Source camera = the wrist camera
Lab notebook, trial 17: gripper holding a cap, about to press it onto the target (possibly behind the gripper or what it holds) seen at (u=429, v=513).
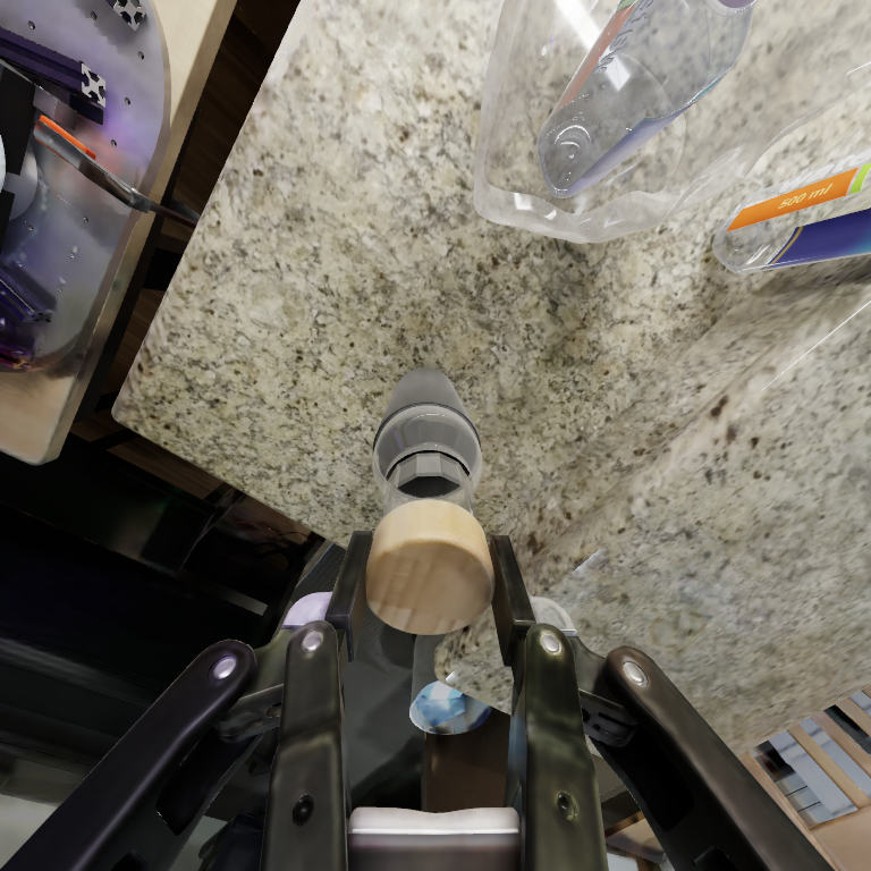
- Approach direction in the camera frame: [-0.04, -0.35, 0.94]
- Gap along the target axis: 9.3 mm
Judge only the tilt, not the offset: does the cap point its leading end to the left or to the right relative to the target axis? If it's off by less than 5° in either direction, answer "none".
none
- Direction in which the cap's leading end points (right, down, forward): [-0.02, -0.37, 0.93]
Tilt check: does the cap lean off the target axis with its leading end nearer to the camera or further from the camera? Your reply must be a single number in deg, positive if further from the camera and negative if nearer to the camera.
-1
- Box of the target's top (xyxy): [382, 472, 476, 550]
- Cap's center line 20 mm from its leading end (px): [429, 584]
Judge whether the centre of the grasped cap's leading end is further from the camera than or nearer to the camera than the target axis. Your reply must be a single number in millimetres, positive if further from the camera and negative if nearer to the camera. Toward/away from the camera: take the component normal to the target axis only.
10.3
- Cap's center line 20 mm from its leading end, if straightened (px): [430, 583]
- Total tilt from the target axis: 2°
